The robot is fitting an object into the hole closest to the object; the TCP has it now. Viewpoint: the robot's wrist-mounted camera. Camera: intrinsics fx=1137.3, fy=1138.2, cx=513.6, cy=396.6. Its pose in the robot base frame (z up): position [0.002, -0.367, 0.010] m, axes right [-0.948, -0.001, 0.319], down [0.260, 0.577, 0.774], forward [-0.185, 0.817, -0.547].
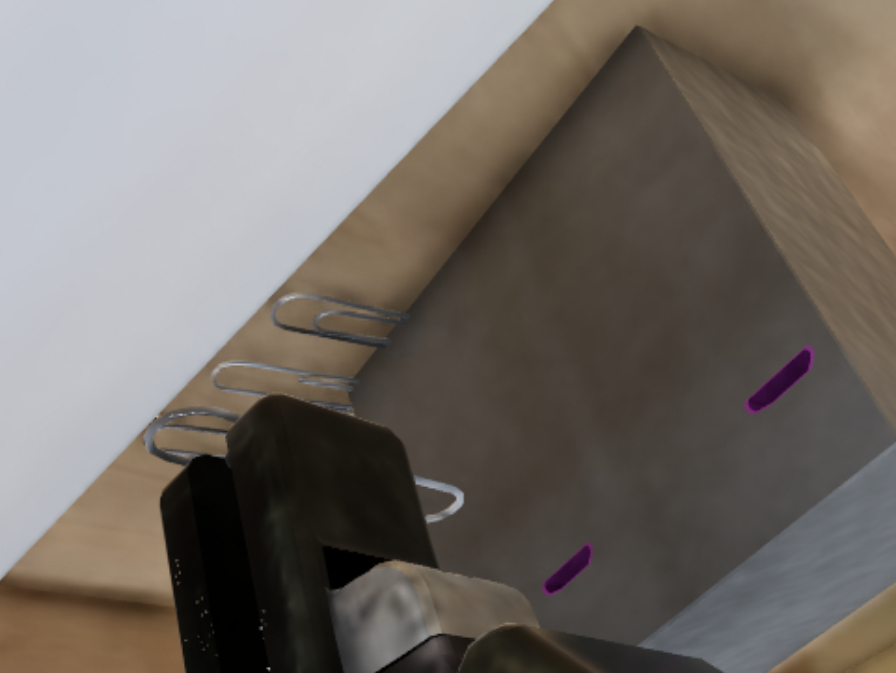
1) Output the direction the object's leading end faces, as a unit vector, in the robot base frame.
[-0.69, 0.73, 0.02]
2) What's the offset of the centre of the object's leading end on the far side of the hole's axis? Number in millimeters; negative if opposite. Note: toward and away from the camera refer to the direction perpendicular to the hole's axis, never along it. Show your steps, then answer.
Leading end at [454, 511], hole at [568, 571]
Gap along the axis ≈ 28.1 mm
Pushed straight in, it lands at [597, 525]
Its miss has a component of 25.7 px towards the camera
Scale that way ≈ 4.48 px/mm
Offset = 25.7 / 4.48 = 5.7 mm
Answer: -5.7
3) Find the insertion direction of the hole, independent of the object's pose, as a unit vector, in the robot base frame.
[-0.80, 0.60, 0.00]
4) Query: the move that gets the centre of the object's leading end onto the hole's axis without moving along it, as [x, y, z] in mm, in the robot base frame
[5.5, 7.2, 2.7]
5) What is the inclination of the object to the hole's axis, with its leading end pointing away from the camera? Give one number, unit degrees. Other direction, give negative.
7
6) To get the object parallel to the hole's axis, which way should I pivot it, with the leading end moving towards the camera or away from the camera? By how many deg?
towards, 7°
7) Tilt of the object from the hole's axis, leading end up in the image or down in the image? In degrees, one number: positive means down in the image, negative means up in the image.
7
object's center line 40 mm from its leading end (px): [210, 445]
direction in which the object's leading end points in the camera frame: [0.66, 0.26, 0.71]
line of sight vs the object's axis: 46°
